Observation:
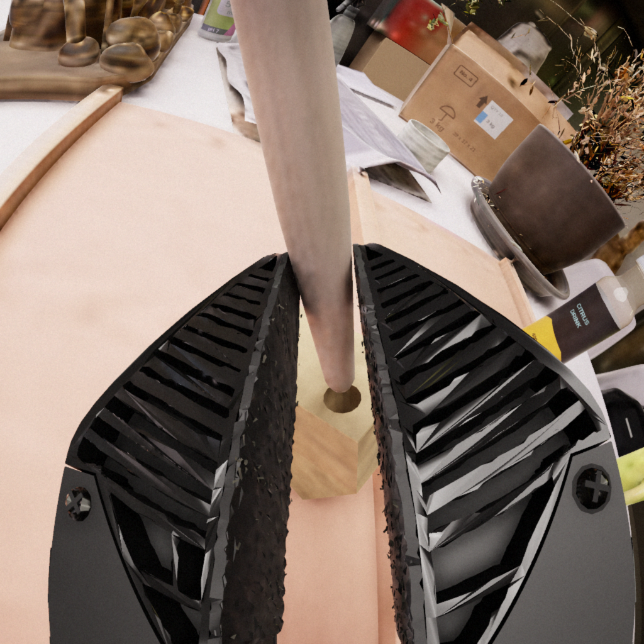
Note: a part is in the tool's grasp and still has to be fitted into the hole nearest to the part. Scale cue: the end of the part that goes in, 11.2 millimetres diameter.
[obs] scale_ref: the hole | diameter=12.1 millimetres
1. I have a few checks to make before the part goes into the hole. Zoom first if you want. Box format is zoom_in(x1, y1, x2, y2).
zoom_in(260, 270, 420, 430)
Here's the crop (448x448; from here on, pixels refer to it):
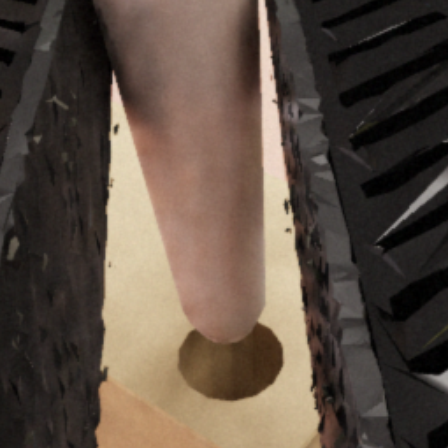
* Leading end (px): (226, 318)
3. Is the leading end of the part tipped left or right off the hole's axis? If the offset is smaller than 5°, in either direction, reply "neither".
neither
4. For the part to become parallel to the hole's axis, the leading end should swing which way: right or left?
Left
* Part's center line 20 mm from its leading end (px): (209, 207)
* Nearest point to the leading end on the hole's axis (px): (228, 319)
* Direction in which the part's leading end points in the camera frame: [0.12, 0.65, 0.75]
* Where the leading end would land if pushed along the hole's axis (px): (228, 355)
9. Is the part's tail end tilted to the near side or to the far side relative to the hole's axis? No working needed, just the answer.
Near side
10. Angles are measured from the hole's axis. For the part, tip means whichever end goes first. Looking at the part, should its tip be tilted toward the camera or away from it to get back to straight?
toward
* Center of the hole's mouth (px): (230, 357)
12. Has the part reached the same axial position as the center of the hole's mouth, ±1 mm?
No
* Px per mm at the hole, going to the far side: 7.1
